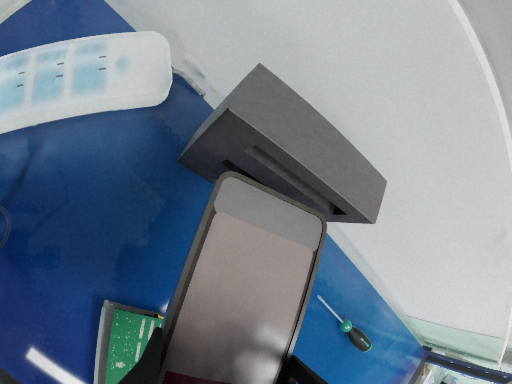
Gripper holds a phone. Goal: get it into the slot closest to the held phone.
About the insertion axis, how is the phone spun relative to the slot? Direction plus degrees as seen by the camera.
CCW 7°
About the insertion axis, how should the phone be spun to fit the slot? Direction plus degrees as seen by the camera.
CW 7°
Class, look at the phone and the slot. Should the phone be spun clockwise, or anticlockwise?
clockwise
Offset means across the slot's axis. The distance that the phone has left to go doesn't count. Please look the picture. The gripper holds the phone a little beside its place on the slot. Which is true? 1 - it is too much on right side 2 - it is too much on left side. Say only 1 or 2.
2
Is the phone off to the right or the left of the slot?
It's off to the left.
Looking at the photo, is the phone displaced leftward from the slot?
Yes
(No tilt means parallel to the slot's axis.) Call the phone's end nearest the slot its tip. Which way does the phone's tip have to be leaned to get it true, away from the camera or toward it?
Toward
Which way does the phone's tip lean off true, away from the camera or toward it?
Away
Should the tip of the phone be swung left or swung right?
It should be swung right.
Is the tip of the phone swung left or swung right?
It's swung left.
